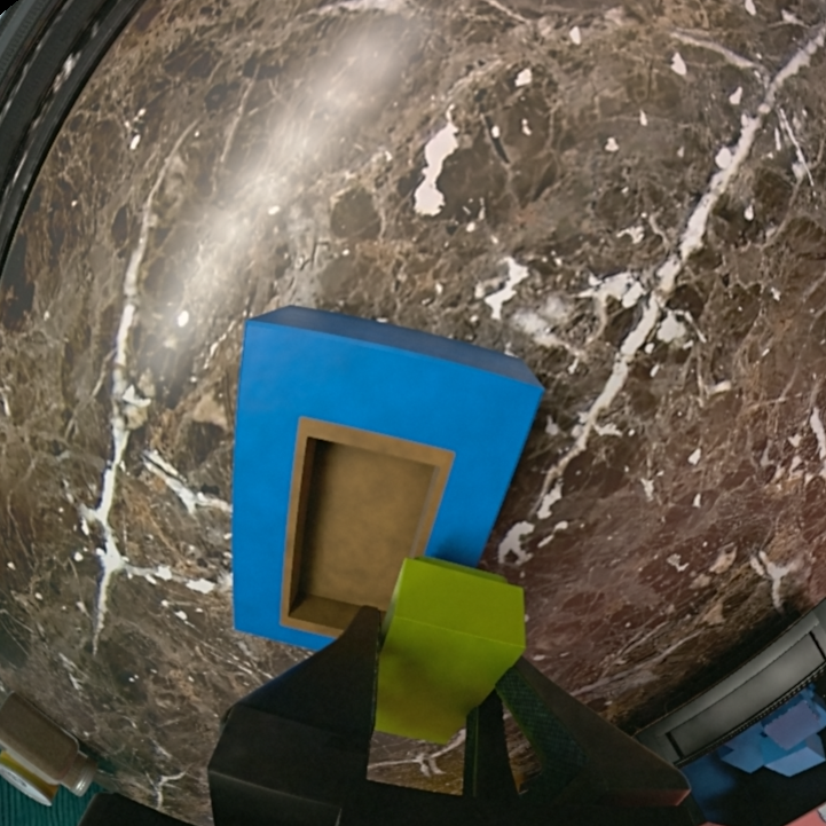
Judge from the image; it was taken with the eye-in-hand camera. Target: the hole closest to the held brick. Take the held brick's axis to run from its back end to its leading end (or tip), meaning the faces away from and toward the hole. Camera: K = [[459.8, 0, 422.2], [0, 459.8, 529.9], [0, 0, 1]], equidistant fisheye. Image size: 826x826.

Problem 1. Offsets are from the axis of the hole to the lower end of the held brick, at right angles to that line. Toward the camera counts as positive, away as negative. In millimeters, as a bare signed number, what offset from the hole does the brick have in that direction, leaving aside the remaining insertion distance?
-16.3
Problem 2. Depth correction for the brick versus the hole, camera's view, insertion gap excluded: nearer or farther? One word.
nearer
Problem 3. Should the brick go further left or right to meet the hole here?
left
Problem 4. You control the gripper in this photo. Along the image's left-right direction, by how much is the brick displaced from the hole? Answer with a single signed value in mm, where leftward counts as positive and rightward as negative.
-27.5 mm
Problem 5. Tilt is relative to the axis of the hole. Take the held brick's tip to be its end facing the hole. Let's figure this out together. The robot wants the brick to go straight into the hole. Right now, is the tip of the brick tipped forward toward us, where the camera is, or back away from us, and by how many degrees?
Forward toward us, 8.5 degrees.
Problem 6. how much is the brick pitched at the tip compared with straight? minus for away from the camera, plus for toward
+8.5°
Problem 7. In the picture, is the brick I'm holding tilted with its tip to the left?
No
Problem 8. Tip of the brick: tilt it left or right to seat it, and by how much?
Left by 3.0°
